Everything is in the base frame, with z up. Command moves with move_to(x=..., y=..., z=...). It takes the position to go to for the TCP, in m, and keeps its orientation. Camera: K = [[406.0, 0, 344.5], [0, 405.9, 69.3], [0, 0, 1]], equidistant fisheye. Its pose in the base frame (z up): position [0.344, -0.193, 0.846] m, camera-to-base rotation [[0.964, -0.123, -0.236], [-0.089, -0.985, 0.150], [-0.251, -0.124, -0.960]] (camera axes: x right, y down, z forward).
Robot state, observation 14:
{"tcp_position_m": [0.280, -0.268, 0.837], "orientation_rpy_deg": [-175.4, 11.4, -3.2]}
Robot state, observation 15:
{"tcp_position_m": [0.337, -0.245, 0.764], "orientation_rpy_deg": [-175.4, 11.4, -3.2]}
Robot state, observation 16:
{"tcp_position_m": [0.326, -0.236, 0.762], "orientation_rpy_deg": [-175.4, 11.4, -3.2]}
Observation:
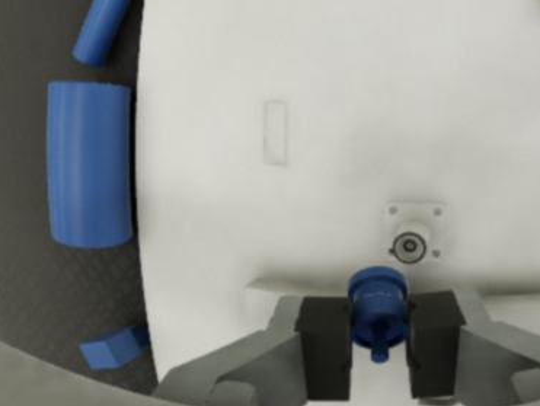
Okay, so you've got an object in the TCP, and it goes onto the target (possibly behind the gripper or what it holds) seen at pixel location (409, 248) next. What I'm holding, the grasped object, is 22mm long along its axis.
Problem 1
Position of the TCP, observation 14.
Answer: [0.280, -0.268, 0.837]
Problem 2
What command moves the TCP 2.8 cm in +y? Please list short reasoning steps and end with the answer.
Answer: Now at [0.326, -0.236, 0.762]
Move by [0.000, 0.028, 0.000]
x: 0.326 + 0.000 = 0.326
y: -0.236 + 0.028 = -0.208
z: 0.762 + 0.000 = 0.762
So: move_to(x=0.326, y=-0.208, z=0.762)
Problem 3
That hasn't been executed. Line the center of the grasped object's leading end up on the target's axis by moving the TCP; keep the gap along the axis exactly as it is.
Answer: move_to(x=0.334, y=-0.228, z=0.762)
